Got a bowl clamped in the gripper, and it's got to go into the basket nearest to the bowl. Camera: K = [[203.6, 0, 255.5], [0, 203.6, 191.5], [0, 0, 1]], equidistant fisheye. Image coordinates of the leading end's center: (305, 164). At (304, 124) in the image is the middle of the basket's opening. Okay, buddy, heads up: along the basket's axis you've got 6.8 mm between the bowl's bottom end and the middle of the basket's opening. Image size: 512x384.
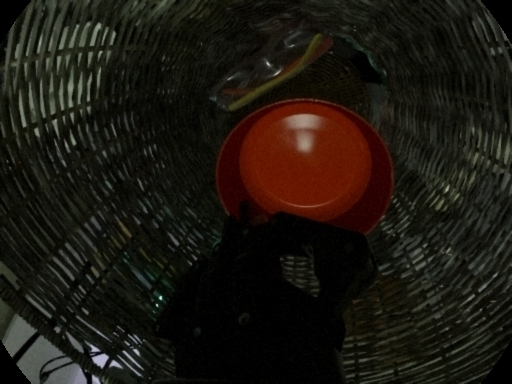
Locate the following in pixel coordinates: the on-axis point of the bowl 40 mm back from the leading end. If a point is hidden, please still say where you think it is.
(304, 191)
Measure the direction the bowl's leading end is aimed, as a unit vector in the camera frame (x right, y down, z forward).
[0.23, -0.55, 0.80]
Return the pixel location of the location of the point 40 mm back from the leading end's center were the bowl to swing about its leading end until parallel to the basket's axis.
(304, 194)
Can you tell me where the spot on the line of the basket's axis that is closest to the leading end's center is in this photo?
(304, 126)
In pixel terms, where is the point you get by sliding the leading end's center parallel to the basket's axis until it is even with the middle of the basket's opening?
(305, 160)
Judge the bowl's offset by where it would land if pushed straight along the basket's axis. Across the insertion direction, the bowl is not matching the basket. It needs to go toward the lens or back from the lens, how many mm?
Toward the lens, 31.7 mm.
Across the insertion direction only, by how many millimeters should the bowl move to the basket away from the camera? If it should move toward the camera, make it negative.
-31.7 mm
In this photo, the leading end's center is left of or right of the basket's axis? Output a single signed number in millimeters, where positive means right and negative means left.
0.8
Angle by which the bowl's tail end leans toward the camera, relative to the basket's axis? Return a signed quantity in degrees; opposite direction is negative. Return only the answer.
4
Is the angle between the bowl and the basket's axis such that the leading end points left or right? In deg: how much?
right, 1 degree
